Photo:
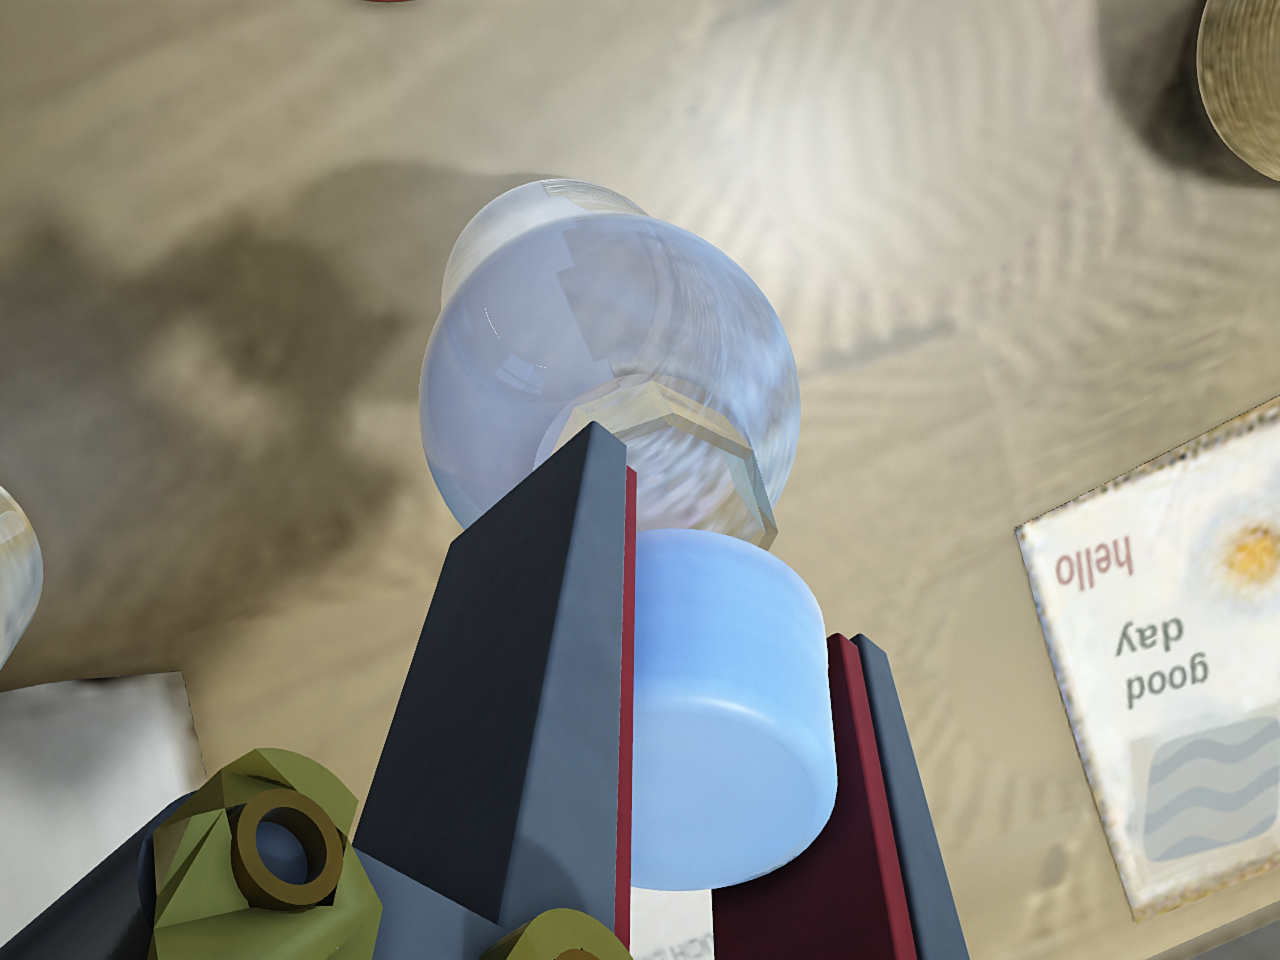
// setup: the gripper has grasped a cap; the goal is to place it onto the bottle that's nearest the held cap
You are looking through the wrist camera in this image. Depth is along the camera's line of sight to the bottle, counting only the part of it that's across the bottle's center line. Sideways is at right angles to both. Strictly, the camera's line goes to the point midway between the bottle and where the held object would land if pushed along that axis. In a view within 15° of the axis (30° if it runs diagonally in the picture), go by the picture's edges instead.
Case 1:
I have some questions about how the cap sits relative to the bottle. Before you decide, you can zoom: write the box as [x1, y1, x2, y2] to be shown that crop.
[410, 180, 1110, 880]
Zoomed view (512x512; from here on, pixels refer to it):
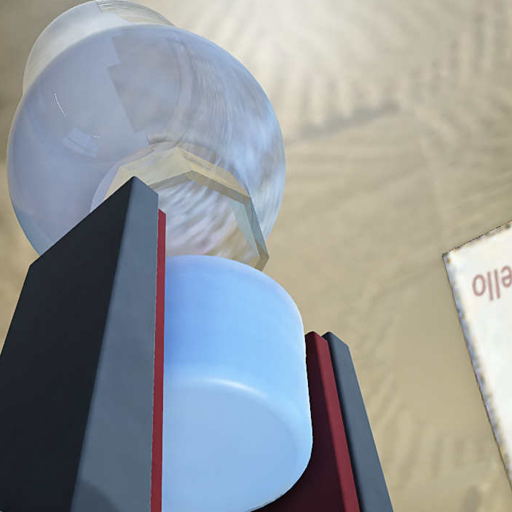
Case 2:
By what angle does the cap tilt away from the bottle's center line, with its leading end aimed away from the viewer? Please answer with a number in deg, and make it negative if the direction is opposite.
-18
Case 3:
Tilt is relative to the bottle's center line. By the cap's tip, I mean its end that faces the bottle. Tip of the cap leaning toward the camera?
Yes
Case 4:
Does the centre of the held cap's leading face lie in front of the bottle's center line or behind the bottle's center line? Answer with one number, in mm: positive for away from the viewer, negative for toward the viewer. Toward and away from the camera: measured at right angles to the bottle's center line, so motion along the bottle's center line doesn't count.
+8.5
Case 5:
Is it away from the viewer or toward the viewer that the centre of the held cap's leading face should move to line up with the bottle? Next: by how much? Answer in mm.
Toward, 8.5 mm
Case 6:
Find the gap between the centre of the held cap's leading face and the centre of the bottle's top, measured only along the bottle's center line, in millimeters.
9.3 mm
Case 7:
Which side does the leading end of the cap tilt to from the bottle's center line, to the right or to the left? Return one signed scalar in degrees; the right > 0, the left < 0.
+16
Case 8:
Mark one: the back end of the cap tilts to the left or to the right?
left
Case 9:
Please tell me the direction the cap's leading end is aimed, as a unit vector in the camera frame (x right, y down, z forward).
[0.04, -0.62, 0.78]
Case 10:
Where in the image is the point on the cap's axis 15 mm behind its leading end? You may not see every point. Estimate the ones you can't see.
[193, 412]
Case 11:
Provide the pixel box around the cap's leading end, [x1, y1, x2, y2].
[86, 250, 302, 402]
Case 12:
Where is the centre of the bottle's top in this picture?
[185, 254]
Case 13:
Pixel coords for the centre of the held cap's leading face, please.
[194, 332]
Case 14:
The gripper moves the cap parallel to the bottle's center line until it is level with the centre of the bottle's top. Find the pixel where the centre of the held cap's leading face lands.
[185, 309]
